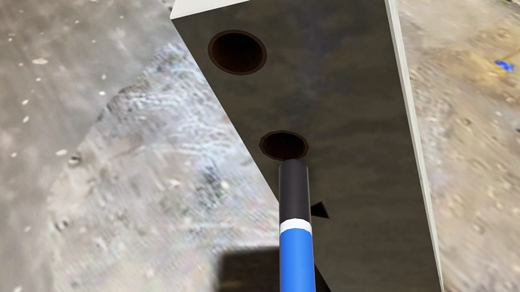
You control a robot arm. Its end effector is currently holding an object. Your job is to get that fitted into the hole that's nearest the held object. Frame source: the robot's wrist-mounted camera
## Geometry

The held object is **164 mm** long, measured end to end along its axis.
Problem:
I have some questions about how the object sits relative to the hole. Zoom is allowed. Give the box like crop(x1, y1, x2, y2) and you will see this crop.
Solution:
crop(230, 70, 380, 220)
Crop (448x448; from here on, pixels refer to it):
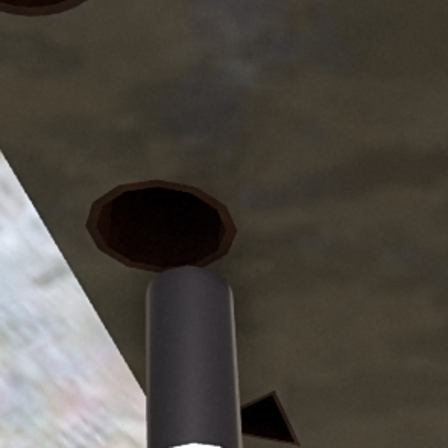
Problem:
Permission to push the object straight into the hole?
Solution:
Not yet. Swing the object's tail end 5 degrees to the left and 6 degrees away from the viewer, pivoting on its leading end. Move the object 3 mm to the left and 4 mm toward the viewer. Then slide it straight in.
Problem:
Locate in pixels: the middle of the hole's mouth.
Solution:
[160, 228]
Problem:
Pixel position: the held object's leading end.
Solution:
[188, 282]
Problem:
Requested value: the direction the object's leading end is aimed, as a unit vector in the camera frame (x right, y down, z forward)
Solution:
[0.02, -0.72, 0.69]
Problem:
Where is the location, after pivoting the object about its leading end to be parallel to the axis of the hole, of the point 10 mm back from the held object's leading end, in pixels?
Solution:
[180, 378]
